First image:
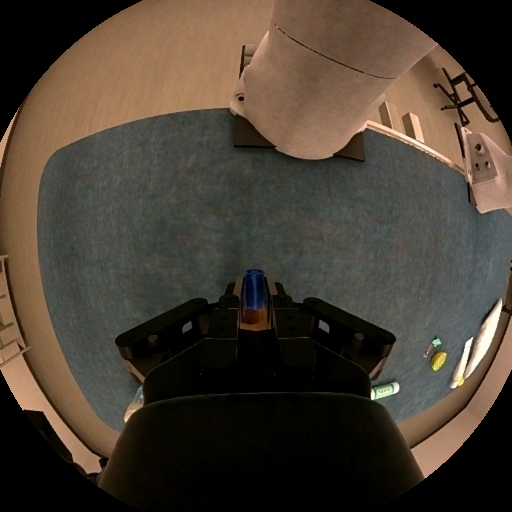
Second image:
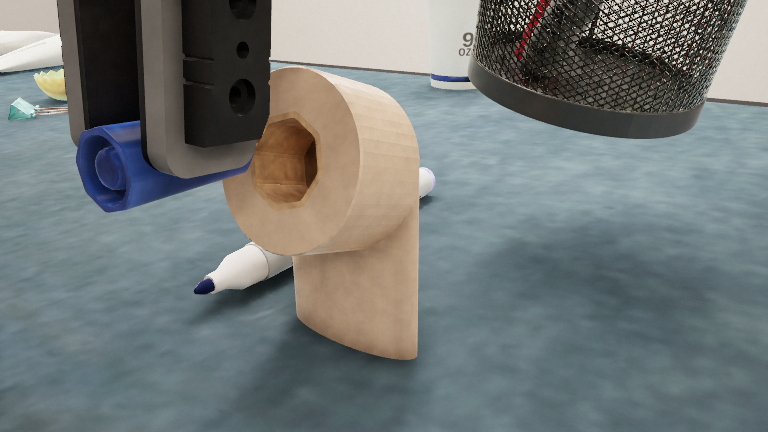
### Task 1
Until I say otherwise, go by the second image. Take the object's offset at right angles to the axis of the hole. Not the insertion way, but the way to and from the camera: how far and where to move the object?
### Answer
3 mm closer to the camera
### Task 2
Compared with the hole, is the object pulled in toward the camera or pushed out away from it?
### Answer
Pushed out
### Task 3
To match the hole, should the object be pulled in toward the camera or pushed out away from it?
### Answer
Pulled in
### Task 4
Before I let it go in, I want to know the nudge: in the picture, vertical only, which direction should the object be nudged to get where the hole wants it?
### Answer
Down
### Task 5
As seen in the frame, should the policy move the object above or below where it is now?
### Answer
Below
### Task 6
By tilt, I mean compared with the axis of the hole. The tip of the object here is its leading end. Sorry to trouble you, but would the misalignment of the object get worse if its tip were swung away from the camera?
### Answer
Yes
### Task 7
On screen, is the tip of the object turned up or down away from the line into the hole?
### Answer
up
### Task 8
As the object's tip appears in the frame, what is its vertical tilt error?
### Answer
Tip tilted up
